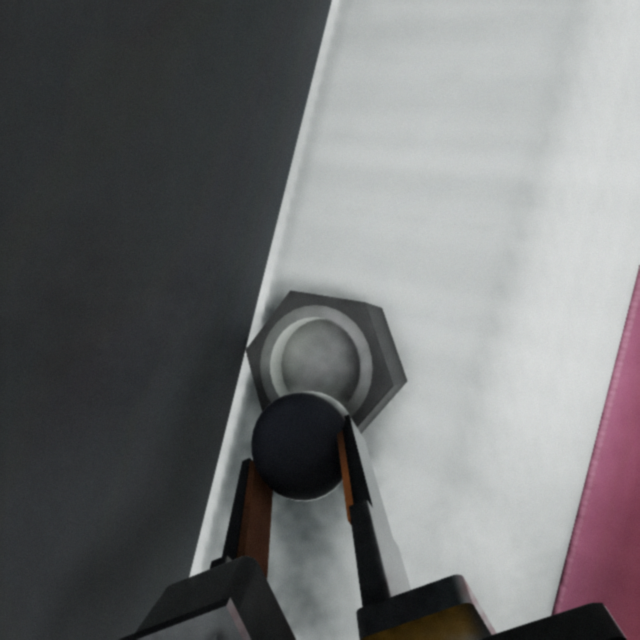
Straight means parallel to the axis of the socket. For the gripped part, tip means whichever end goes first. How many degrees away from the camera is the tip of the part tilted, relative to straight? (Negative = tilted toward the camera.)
11°
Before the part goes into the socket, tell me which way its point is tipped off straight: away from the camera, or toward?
Away
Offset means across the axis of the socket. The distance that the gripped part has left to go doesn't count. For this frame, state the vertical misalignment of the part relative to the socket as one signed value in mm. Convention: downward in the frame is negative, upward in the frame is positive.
-32.9 mm
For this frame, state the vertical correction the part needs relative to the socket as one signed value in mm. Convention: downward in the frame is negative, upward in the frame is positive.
+32.9 mm
